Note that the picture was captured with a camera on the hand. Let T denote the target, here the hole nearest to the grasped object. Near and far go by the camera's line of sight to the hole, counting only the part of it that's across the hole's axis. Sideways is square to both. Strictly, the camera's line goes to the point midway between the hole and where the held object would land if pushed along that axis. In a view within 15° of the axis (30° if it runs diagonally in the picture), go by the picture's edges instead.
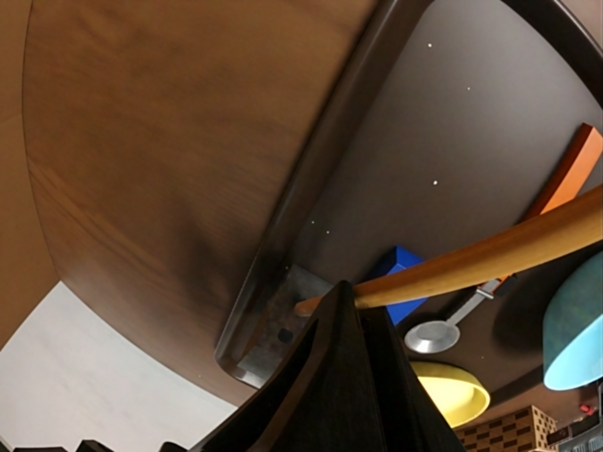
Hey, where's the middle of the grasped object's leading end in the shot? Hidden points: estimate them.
[299, 309]
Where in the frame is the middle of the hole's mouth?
[299, 299]
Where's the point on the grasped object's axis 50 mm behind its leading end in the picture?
[338, 301]
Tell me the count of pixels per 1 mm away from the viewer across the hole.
1.3
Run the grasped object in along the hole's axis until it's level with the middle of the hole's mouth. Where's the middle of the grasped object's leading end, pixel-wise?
[298, 311]
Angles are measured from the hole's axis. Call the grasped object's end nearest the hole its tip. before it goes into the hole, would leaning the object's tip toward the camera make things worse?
no
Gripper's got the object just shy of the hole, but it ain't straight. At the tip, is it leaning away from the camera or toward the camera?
Away
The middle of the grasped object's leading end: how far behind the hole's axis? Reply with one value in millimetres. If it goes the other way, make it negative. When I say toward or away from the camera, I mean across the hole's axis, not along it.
-7.0
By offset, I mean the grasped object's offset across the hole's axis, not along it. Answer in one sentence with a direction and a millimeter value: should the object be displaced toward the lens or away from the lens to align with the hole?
It should be displaced 7.0 mm away from the lens.
